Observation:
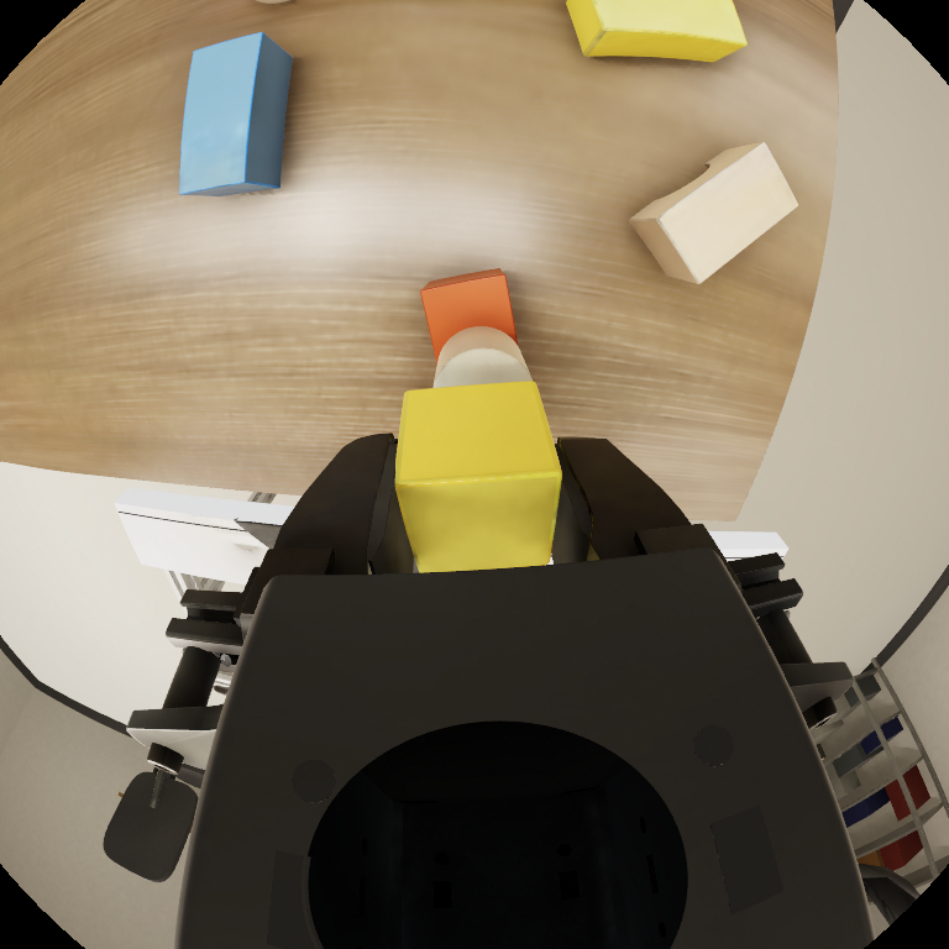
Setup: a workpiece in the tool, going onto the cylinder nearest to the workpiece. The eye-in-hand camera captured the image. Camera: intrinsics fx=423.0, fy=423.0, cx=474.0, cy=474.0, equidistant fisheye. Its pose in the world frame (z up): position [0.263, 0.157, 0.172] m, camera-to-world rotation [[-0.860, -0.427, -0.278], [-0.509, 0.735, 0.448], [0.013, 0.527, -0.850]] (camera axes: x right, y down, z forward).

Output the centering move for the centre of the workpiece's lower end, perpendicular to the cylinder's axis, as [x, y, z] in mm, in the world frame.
[-2.2, -2.1, 0.0]
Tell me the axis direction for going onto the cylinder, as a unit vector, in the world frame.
[0.00, 0.00, -1.00]
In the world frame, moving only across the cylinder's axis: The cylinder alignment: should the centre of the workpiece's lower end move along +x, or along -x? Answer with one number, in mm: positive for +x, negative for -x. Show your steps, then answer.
Move right ≈ 3.0 mm, along [-0.83, -0.56, 0.00]
Move farther from the camera ≈ -0.5 mm, along [-0.56, 0.83, 0.00]
x: 3.0 × -0.83 + -0.5 × -0.56 = -2.2 mm
So: -2.2
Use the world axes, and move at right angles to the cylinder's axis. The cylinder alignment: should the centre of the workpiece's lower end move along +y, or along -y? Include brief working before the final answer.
Move right ≈ 3.0 mm, along [-0.83, -0.56, 0.00]
Move farther from the camera ≈ -0.5 mm, along [-0.56, 0.83, 0.00]
y: 3.0 × -0.56 + -0.5 × 0.83 = -2.1 mm
So: -y
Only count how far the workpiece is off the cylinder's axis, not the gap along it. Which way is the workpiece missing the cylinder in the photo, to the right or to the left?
It's missing it to the left.
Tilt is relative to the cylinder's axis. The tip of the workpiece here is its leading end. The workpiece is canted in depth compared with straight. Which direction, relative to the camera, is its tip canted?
Toward the camera
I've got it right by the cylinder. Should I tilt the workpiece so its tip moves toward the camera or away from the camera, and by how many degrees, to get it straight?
Tip away from the camera, 13°
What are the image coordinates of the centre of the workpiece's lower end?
[473, 434]
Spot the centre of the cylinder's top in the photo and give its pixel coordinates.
[483, 398]
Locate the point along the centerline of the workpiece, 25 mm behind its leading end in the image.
[479, 515]
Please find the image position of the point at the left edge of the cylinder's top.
[431, 402]
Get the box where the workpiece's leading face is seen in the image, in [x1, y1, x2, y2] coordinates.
[403, 379, 536, 481]
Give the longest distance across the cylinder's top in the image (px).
104 px
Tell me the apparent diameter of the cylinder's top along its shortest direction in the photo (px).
96 px
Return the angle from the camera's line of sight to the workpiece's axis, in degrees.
40°
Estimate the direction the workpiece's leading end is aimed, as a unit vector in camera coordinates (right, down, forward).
[-0.05, -0.71, 0.71]
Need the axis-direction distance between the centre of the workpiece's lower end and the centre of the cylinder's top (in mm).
21.6 mm
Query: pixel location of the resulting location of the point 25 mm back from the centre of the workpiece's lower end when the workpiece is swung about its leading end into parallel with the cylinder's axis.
[475, 493]
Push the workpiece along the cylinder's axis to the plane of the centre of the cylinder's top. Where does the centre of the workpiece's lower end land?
[472, 401]
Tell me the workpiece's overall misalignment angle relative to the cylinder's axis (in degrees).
13°
